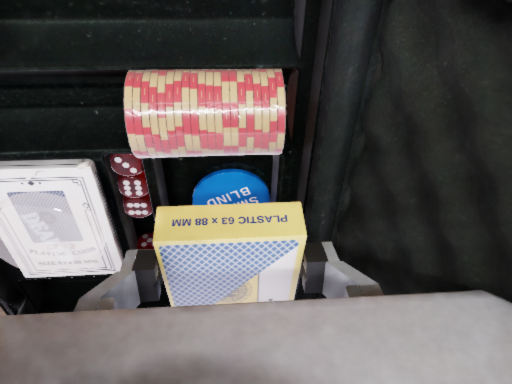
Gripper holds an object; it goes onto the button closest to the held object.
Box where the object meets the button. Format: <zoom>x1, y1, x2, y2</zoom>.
<zoom>100, 80, 330, 310</zoom>
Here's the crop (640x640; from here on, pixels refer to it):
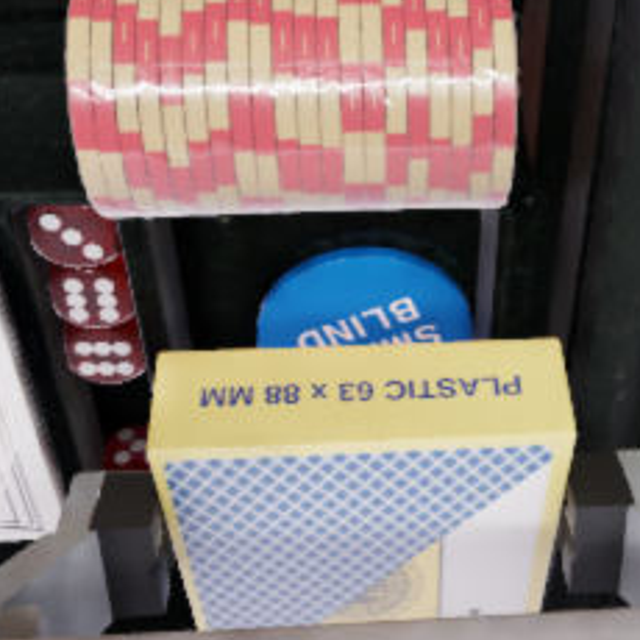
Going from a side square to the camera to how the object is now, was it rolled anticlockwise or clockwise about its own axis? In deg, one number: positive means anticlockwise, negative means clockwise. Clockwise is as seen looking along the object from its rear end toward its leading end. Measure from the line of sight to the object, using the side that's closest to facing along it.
0
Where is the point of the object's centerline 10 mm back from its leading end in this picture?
(368, 541)
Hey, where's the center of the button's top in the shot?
(366, 340)
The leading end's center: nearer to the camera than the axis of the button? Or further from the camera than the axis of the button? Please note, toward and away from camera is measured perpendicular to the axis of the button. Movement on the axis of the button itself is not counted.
Nearer
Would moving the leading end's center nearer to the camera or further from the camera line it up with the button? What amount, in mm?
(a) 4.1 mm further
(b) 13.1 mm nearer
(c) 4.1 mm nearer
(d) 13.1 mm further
a
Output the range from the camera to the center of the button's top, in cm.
25.2 cm
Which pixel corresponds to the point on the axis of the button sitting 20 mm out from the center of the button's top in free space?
(368, 405)
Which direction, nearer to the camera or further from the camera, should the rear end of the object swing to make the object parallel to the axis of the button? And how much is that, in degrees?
6 degrees nearer
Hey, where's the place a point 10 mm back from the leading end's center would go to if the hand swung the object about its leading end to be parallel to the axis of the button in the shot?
(368, 538)
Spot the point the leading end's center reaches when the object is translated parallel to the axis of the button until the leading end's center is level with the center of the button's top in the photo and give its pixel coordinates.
(360, 327)
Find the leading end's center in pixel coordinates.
(367, 495)
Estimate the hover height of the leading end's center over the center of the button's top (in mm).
47.3
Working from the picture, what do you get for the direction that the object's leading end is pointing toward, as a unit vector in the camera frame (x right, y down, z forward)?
[-0.07, -0.74, 0.67]
